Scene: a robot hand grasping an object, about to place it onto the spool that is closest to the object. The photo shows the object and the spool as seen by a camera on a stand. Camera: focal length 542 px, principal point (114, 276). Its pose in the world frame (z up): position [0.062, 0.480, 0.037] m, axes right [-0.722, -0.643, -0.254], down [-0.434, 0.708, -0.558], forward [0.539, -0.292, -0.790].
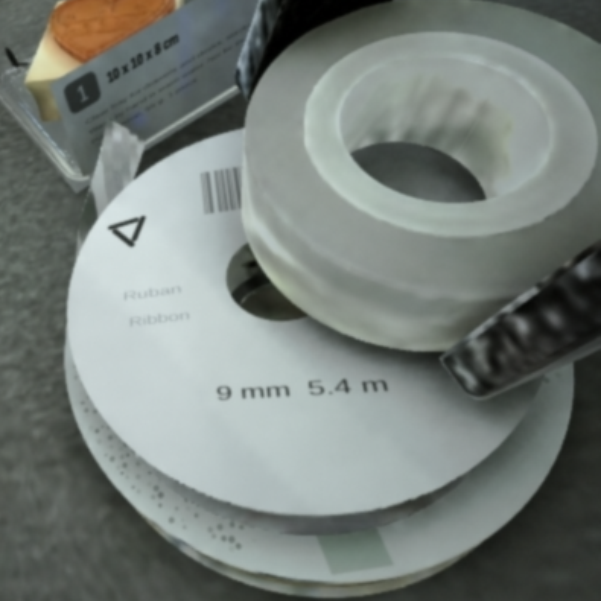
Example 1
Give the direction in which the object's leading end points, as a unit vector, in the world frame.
[0.15, -0.06, -0.99]

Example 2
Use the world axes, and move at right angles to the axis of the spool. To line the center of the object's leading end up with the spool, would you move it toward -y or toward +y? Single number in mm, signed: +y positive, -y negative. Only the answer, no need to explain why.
18.9

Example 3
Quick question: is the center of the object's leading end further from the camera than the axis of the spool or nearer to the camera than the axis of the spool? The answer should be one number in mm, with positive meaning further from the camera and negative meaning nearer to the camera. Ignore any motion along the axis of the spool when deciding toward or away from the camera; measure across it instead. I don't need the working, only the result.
12.7

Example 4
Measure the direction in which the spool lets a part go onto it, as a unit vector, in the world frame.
[0.00, 0.00, -1.00]

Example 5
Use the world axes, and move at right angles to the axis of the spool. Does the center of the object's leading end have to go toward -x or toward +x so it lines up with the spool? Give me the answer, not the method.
+x

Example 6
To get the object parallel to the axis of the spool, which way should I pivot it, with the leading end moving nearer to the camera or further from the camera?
nearer

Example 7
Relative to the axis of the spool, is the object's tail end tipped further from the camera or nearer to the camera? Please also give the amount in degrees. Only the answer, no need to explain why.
nearer, 6.5 degrees

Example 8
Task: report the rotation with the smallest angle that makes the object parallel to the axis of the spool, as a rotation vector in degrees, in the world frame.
[3, 8, 0]

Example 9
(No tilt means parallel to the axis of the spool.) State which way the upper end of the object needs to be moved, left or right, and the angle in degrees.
Left, 6.3 degrees

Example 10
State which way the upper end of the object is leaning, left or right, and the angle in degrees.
Right, 6.3 degrees

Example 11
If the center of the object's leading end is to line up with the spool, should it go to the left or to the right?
left

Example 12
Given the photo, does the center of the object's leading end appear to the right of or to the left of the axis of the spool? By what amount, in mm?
right, 17.8 mm
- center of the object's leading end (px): (396, 199)
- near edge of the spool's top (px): (239, 506)
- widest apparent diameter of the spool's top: 489 px
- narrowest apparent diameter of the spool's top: 391 px
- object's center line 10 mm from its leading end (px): (414, 162)
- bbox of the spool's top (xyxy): [67, 121, 554, 515]
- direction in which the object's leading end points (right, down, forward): [0.18, 0.45, 0.88]
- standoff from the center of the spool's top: 7.8 mm
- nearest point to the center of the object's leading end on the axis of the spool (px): (278, 249)
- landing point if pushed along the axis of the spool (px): (390, 227)
